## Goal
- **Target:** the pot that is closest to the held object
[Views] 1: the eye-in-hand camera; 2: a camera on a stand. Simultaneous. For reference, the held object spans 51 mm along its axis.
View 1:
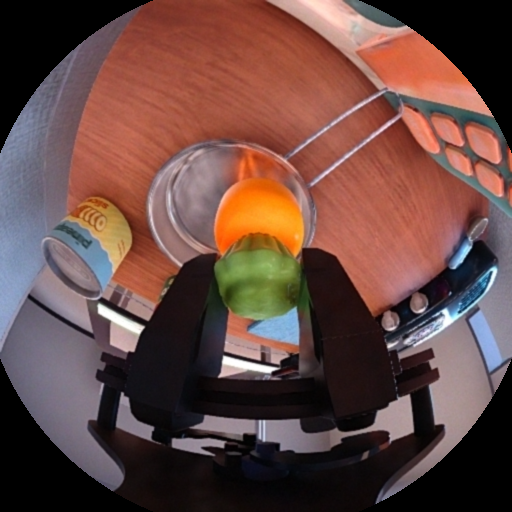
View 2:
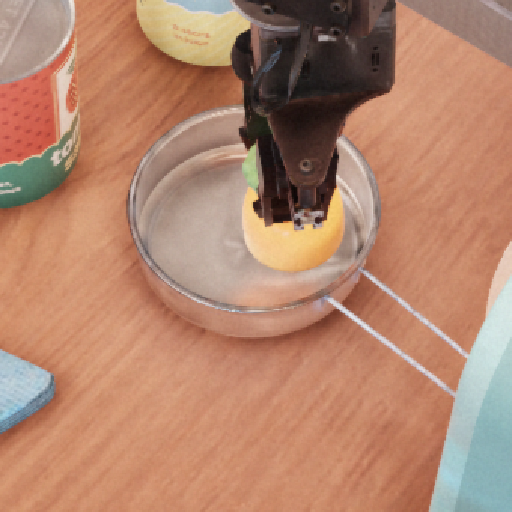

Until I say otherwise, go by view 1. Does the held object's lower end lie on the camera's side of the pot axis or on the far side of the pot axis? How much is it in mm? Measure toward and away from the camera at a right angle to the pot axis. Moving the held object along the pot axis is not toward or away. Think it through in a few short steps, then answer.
View 1: leading end at [259, 212], pot at [227, 229]
View 2: leading end at [294, 232], pot at [255, 203]
Let g be the gap along the axis, d the offset away from view 1's camera, and s the offset to the right in view 1
s ≈ 15.4 mm
In view 1 it looks -11.6 mm out along the axis: 0.57 g + 0.81 d - 0.1 s = -11.6
In view 2 it looks 15.6 mm across the axis (right is positive): -1.0 d - 0.05 s = 15.6
Solving: g = 5.6 mm, d = -16.4 mm
Final answer: 16.4 mm to the camera's side
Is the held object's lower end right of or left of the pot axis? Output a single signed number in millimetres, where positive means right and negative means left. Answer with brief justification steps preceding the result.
Leading end at [259, 212], pot at [227, 229]
Gap along the axis ≈ 5.8 mm
Pushed straight in, it lands at [259, 207]
Its miss has a component of 29.0 px right
Scale that way ≈ 1.89 px/mm
Offset = 29.0 / 1.89 = 15.3 mm
Final answer: 15.3
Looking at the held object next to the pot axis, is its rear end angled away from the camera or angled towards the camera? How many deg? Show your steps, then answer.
If it were straight, the held object would be seen about 29° from end-on
It's seen about 33° from end-on
Its rear end leans 33 - 29 = 4° away from the camera, so its leading end points towards the camera
Final answer: 4 deg away
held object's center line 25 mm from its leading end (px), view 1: [258, 248]
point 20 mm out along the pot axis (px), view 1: [222, 253]
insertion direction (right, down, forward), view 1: [0.01, -0.67, 0.74]
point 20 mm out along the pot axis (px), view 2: [256, 173]
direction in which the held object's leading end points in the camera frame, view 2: [-0.02, 0.60, 0.80]
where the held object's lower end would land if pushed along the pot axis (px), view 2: [293, 240]
